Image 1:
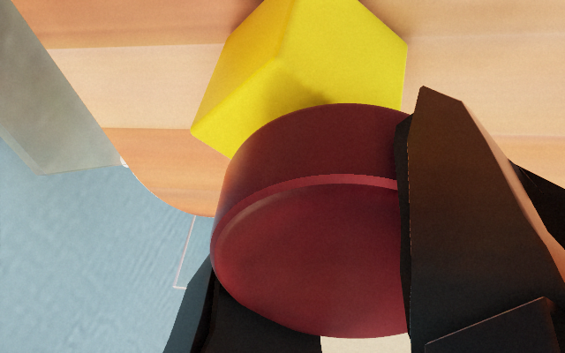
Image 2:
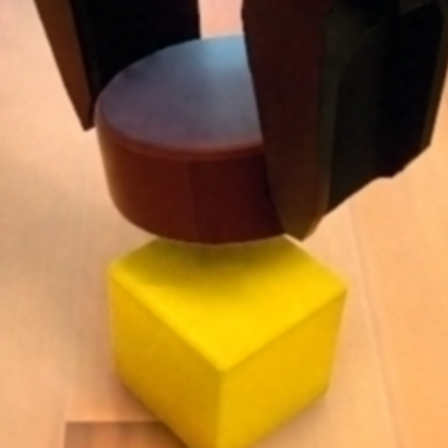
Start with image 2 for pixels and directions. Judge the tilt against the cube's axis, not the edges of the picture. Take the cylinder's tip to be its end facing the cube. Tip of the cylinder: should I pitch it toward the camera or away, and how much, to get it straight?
Away, 7°

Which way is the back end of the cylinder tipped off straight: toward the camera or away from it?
The back end is tipped away from the camera.

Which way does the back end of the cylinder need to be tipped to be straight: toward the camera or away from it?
The back end needs to be tipped toward the camera.

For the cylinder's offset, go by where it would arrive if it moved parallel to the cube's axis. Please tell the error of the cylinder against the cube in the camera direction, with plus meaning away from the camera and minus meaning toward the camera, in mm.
+12.6 mm

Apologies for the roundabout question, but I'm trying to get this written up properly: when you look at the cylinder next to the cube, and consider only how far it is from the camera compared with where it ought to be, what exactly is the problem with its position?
It's too far from the camera

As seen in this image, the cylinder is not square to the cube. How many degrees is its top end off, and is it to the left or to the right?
8 degrees, to the left

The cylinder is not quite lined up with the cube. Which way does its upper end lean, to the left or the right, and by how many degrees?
To the left, 8°

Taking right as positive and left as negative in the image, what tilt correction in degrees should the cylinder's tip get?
-8°
